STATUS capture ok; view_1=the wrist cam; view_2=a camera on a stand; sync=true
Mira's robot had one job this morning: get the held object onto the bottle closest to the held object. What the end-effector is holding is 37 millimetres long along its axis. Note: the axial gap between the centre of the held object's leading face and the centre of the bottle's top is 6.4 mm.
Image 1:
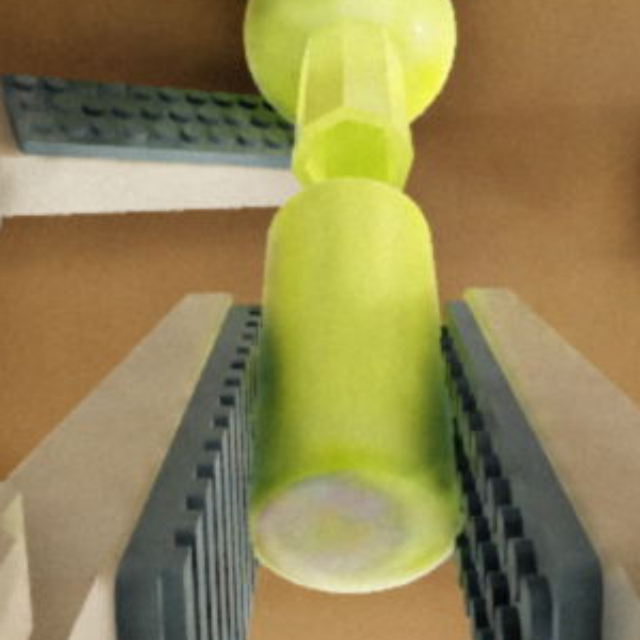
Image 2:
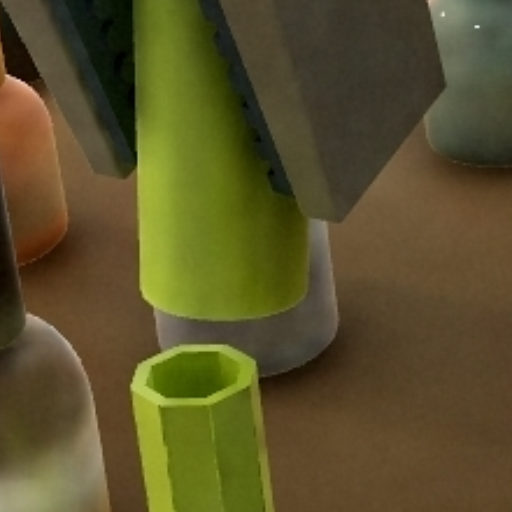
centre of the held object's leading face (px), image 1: [349, 239]
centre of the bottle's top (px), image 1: [352, 162]
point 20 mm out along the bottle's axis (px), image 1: [354, 252]
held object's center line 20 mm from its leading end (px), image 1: [351, 379]
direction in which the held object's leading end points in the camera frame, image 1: [-0.03, -0.65, 0.76]
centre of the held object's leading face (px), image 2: [223, 294]
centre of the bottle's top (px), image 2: [192, 374]
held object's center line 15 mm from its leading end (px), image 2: [223, 151]
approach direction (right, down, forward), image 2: [0.19, 0.86, 0.47]
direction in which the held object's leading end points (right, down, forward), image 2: [0.06, 0.93, 0.36]
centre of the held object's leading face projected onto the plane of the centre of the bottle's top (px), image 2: [231, 349]
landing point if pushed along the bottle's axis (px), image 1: [348, 212]

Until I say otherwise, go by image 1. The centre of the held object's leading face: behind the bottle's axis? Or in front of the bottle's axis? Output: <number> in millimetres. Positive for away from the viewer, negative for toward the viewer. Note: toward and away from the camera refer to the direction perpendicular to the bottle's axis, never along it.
5.8

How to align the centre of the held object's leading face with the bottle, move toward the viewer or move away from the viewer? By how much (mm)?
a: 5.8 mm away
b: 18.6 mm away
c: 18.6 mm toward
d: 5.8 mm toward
d

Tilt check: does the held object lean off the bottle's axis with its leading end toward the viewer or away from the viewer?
toward
